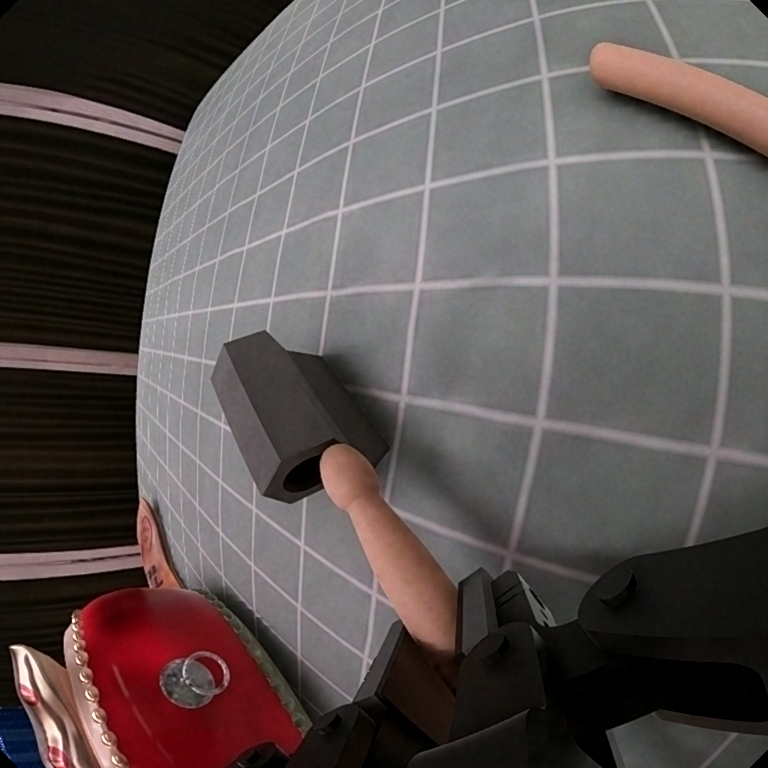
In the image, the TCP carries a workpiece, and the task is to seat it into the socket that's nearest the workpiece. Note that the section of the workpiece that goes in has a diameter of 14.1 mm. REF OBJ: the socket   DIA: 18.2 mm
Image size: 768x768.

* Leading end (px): (332, 449)
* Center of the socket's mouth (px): (310, 474)
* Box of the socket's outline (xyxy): [282, 454, 336, 492]
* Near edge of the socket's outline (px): (301, 462)
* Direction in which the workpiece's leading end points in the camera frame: [-0.51, -0.68, 0.53]
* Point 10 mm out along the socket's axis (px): (326, 500)
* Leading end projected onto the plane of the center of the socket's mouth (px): (330, 446)
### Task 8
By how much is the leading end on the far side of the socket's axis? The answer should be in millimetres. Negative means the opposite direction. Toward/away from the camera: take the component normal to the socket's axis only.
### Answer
-8.1
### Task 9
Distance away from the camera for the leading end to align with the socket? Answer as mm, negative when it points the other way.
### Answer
+8.1
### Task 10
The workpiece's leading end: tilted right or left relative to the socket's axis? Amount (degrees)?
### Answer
Right, 3 degrees
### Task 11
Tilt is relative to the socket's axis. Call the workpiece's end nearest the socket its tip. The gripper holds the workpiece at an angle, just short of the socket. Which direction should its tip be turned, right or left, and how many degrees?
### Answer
Left, 3 degrees
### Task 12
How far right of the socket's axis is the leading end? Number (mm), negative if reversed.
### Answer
+9.2
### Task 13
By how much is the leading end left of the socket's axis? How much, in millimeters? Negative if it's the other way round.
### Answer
-9.2
